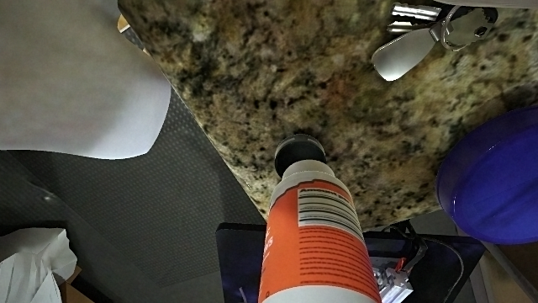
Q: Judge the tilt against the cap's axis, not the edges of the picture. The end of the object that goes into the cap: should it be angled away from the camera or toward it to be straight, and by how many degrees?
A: Away from the camera, 2.8°
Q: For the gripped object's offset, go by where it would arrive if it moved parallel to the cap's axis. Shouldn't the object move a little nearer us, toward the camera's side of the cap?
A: Yes
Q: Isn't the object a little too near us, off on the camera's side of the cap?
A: No
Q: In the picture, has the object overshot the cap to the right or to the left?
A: It has overshot to the right.
